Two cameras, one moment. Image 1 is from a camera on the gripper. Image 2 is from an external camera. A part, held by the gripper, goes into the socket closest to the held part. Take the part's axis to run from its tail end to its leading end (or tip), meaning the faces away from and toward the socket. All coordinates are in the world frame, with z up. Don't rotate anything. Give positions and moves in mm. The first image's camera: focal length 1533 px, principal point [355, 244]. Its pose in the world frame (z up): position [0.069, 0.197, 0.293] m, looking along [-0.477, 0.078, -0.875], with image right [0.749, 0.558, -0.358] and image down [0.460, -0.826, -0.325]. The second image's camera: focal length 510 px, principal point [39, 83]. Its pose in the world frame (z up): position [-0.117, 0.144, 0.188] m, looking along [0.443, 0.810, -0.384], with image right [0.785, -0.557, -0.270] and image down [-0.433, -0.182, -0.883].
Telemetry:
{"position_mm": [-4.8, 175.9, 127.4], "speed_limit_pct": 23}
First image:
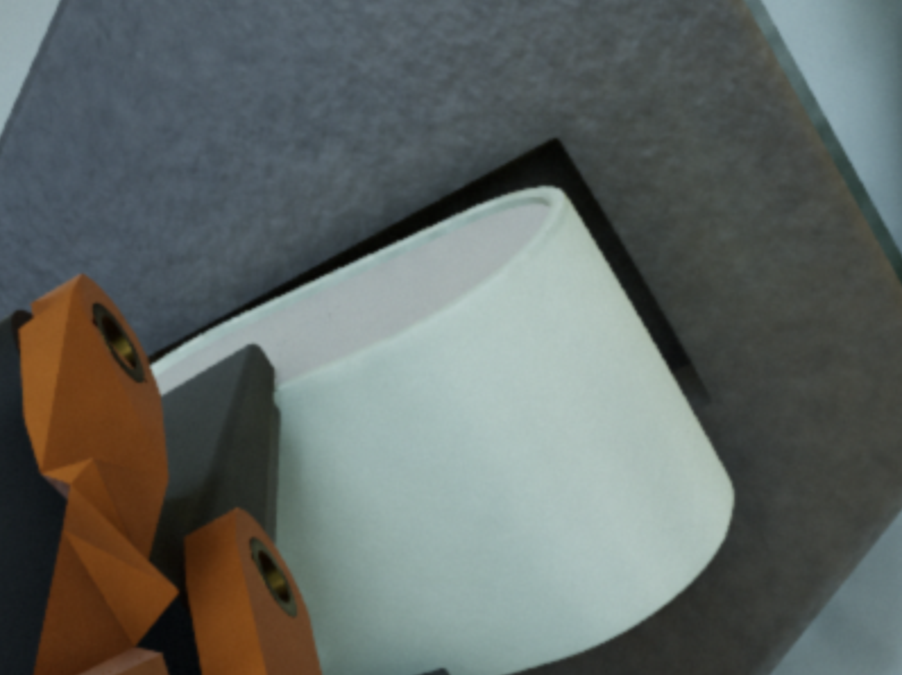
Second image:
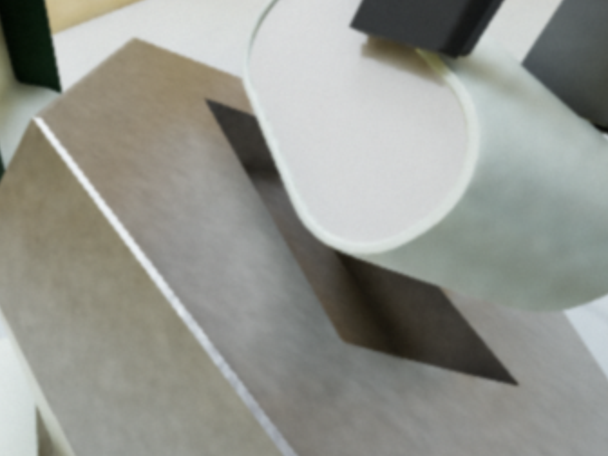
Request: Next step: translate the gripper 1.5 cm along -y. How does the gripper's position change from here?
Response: [0.0, -15.0, 0.0]
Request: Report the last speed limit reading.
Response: 23%
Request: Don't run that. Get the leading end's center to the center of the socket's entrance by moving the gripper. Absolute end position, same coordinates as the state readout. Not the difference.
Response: [-11.6, 174.4, 119.8]
